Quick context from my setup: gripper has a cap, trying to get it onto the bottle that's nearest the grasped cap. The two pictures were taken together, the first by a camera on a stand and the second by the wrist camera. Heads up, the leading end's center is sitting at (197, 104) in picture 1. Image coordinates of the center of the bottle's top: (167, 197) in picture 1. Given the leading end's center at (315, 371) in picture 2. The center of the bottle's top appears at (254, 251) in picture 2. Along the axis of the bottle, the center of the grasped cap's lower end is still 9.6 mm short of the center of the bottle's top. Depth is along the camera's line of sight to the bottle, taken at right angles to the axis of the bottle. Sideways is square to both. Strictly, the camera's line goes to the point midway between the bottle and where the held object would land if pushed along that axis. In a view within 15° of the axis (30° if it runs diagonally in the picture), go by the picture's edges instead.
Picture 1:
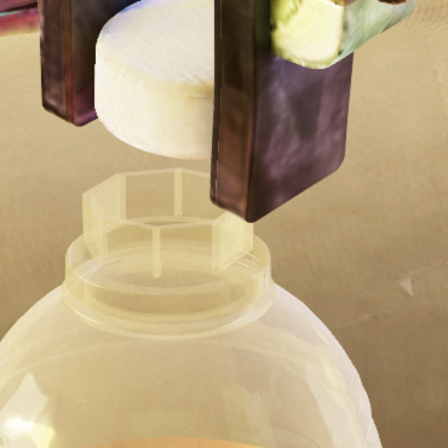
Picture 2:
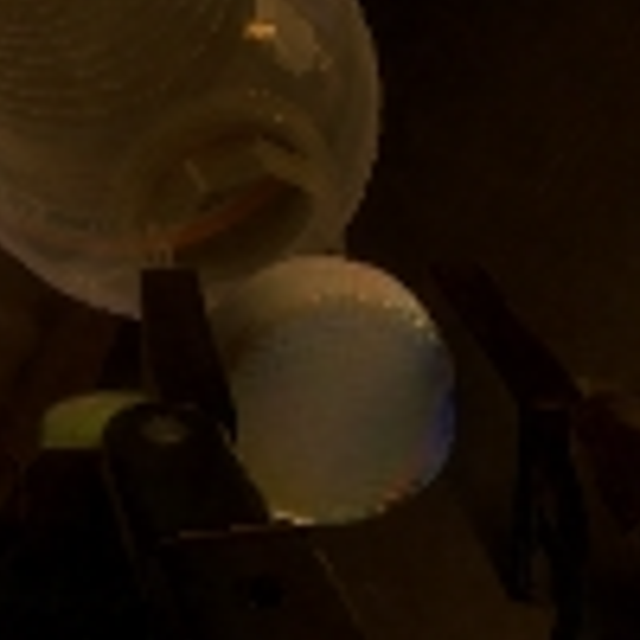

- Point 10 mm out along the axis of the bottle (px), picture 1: (167, 129)
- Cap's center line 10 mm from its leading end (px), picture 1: (199, 42)
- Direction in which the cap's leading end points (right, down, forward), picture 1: [-0.03, 0.78, 0.63]
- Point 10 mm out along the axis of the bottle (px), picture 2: (281, 296)
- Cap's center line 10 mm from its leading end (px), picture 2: (332, 413)
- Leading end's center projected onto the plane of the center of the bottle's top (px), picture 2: (287, 326)
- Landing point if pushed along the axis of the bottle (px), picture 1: (197, 168)

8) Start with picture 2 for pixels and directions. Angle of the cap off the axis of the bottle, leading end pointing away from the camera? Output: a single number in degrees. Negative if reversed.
12

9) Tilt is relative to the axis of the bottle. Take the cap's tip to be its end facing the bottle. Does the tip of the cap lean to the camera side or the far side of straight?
It leans to the far side, by 12°.

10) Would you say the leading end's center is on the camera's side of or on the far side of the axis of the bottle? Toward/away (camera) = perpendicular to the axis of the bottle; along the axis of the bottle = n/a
Far side

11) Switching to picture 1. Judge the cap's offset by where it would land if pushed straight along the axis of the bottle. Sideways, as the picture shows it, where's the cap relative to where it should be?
Too far right

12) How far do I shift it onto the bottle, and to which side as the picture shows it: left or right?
4 mm to the left
